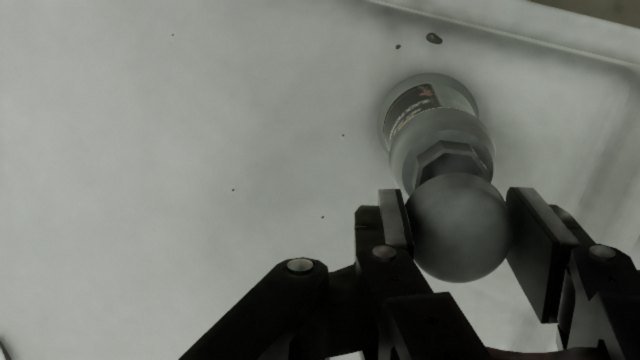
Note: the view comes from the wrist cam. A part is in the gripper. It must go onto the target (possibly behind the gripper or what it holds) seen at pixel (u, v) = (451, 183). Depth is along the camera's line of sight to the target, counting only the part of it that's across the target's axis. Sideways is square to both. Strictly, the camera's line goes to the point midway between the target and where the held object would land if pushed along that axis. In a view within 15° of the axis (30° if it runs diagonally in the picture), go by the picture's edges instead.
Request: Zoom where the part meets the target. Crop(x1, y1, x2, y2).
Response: crop(320, 100, 540, 320)
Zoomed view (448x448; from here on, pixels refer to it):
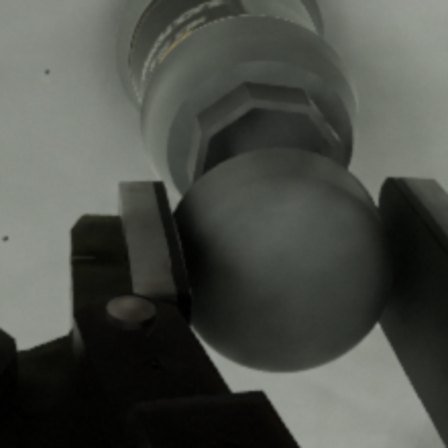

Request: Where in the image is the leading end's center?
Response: (273, 251)

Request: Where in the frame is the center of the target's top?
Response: (267, 169)

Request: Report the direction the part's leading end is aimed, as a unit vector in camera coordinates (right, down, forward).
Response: [0.04, -0.32, 0.95]

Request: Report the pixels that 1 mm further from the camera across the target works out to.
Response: 5.6

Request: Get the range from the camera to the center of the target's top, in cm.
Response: 19.3 cm

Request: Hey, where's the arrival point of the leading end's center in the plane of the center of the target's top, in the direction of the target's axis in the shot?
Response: (247, 178)

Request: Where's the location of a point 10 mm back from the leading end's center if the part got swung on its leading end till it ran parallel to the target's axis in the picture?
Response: (285, 285)

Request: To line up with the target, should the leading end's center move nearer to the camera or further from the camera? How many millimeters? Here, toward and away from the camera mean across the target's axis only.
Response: 0 mm

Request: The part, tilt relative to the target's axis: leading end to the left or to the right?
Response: Left

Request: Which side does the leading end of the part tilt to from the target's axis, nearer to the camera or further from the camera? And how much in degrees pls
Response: Further, 4 degrees
